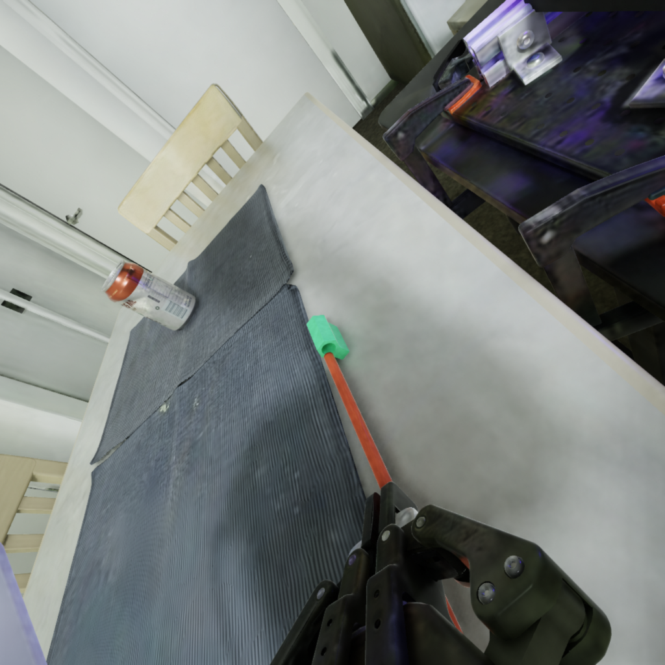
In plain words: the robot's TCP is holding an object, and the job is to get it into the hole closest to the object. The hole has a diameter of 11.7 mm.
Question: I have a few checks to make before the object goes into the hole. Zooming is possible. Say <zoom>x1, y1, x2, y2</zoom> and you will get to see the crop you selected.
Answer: <zoom>280, 320, 380, 420</zoom>
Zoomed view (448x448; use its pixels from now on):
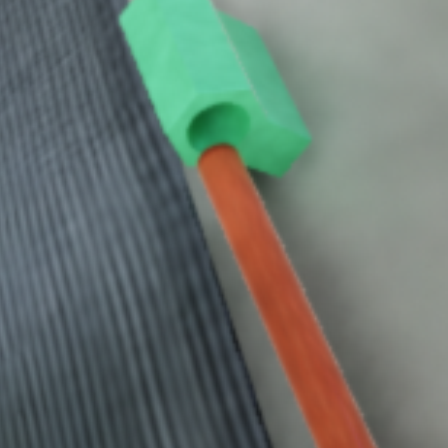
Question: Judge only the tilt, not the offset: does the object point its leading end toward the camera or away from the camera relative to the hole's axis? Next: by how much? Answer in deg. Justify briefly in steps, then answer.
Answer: If it were straight, the object would be seen about 45° from end-on
It's seen about 45° from end-on
Its back end leans 45 - 45 = 0°
Answer: 0°
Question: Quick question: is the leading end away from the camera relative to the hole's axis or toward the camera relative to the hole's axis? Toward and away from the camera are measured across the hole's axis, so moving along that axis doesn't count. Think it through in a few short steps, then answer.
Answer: Leading end at [217, 159], hole at [218, 128]
Gap along the axis ≈ 1.5 mm
Pushed straight in, it lands at [215, 153]
Its miss has a component of 21.8 px away from the camera
Scale that way ≈ 4.02 px/mm
Offset = 21.8 / 4.02 = 5.4 mm
Answer: away
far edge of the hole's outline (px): [228, 150]
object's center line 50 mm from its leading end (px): [310, 367]
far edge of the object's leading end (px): [223, 173]
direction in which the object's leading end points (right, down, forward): [-0.30, -0.60, 0.74]
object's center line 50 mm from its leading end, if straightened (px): [307, 367]
